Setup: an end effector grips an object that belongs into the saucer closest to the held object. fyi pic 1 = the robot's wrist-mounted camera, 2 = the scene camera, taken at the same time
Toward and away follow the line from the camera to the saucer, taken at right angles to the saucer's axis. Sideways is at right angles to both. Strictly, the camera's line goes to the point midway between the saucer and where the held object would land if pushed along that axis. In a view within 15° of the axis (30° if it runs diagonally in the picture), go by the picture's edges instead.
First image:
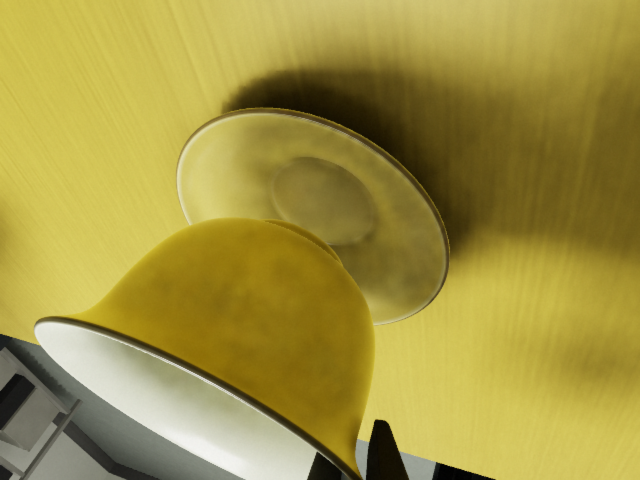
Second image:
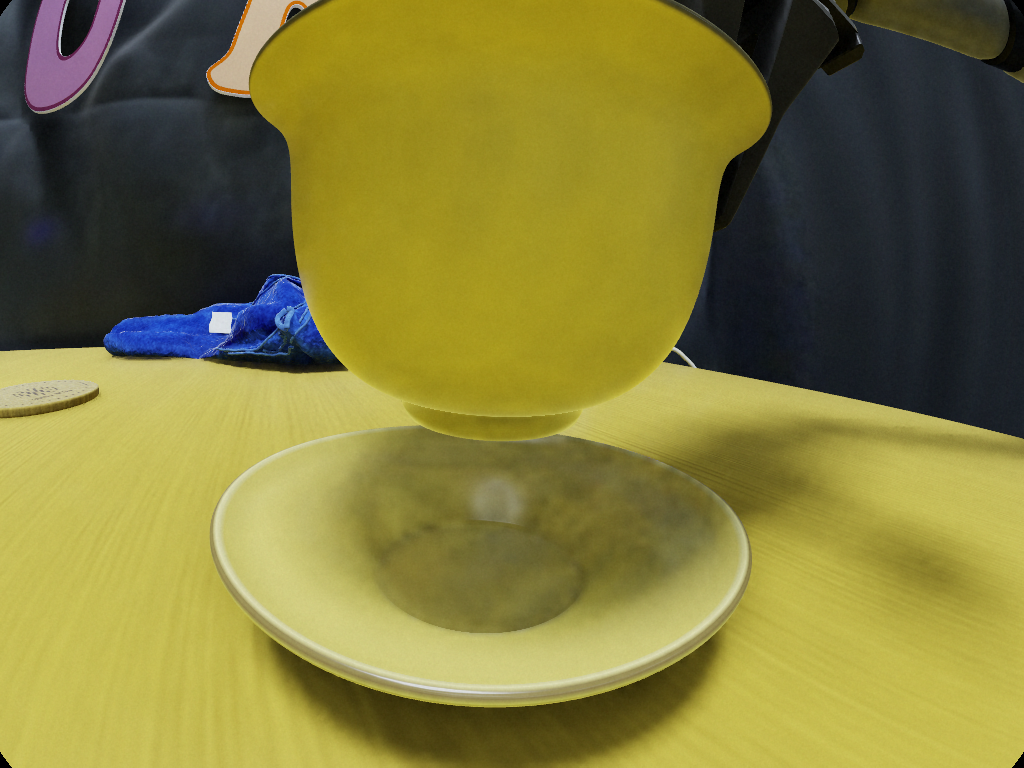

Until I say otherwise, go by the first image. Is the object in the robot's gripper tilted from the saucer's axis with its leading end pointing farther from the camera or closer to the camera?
closer
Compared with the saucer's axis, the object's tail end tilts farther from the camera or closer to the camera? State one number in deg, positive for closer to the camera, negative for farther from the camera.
-6
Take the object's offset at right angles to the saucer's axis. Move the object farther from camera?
Yes
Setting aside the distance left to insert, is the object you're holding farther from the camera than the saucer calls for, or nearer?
Nearer
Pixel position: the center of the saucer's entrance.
(303, 236)
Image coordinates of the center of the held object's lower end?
(294, 255)
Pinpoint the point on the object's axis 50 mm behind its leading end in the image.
(212, 406)
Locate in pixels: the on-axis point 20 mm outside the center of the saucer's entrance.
(278, 281)
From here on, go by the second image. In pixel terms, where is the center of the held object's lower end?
(491, 408)
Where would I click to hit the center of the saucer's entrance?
(483, 490)
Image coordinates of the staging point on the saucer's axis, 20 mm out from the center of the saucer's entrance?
(490, 383)
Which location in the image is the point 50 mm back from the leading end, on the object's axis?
(509, 143)
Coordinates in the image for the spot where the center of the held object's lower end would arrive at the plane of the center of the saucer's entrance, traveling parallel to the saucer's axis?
(487, 476)
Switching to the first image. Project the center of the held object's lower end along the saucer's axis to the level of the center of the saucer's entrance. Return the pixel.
(311, 224)
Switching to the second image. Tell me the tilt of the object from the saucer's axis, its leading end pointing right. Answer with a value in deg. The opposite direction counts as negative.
0
